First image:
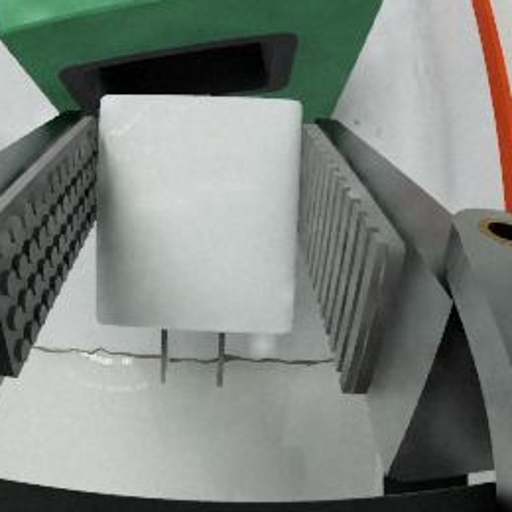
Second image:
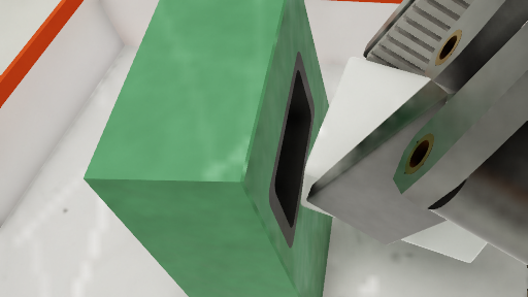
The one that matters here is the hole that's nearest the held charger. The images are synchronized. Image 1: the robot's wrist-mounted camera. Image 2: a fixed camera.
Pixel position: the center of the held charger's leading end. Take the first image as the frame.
(202, 104)
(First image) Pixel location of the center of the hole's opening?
(181, 78)
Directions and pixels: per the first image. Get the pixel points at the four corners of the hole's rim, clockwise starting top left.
(79, 71), (275, 40), (268, 87), (105, 113)
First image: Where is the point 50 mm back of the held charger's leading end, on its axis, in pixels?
(194, 329)
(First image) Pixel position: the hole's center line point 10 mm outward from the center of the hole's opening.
(187, 117)
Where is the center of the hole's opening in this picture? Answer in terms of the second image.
(295, 147)
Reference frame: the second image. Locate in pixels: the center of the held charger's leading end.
(325, 129)
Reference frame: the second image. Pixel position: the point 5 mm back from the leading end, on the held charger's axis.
(342, 134)
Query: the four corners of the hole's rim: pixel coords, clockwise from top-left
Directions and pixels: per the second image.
(297, 65), (312, 115), (292, 231), (273, 187)
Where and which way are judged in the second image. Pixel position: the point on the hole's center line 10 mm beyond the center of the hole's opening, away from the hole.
(329, 147)
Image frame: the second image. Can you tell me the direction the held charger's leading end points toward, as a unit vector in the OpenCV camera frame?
[-0.93, -0.30, 0.19]
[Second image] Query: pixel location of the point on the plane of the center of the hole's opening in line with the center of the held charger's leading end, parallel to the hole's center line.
(294, 129)
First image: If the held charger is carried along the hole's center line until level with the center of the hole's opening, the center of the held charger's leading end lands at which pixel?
(197, 69)
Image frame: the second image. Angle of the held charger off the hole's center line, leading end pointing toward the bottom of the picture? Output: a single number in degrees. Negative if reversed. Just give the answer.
-18
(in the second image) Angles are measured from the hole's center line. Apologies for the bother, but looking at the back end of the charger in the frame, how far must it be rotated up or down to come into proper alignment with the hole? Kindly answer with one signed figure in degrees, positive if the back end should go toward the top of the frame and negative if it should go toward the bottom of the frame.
+18°
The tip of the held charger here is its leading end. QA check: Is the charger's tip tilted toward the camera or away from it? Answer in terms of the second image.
The tip is tilted 6° toward the camera.
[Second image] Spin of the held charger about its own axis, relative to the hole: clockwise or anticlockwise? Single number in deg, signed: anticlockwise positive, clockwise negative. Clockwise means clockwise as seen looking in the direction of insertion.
0
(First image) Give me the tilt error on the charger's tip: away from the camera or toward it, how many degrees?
Toward the camera, 15°
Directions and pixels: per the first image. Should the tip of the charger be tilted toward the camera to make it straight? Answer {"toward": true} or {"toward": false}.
{"toward": false}
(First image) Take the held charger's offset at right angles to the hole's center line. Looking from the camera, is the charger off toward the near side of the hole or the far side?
Near side
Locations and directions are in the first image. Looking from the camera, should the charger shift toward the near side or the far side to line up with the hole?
Far side
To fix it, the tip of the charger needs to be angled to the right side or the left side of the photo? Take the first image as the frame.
It needs to be angled to the left side.
